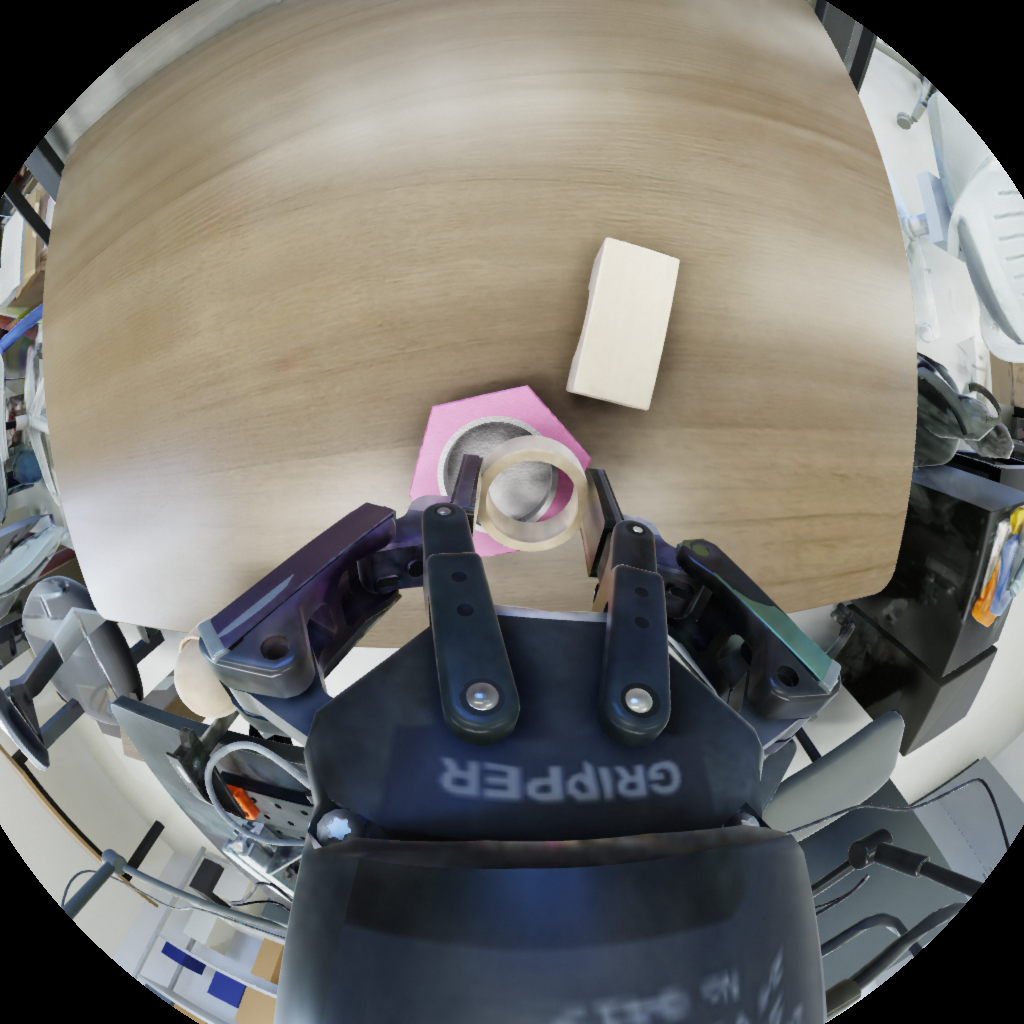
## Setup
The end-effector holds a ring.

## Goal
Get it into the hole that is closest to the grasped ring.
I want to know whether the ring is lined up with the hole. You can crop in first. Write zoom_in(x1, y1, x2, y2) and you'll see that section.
zoom_in(340, 370, 680, 710)
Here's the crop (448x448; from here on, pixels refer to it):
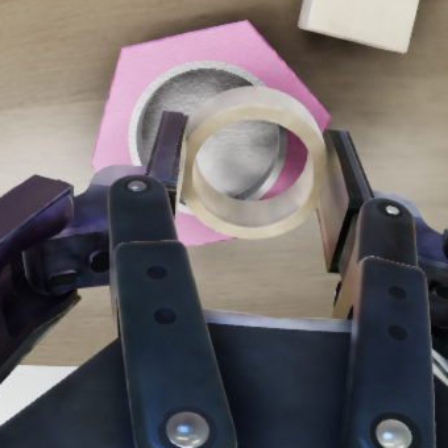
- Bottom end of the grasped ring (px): x=252, y=152
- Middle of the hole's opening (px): x=207, y=140
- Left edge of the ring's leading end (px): x=181, y=152
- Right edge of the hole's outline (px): x=279, y=141
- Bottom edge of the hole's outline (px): x=207, y=209
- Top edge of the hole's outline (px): x=206, y=68
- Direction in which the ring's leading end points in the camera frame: [0.02, -0.49, 0.87]
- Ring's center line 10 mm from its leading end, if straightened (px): x=252, y=160
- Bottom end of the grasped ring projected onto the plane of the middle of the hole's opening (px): x=252, y=148

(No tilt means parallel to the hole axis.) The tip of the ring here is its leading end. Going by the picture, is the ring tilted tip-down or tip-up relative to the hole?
tip-up

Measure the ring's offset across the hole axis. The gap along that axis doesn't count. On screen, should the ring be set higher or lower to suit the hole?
higher

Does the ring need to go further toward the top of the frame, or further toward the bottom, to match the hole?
Further toward the top
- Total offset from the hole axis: 13.5 mm
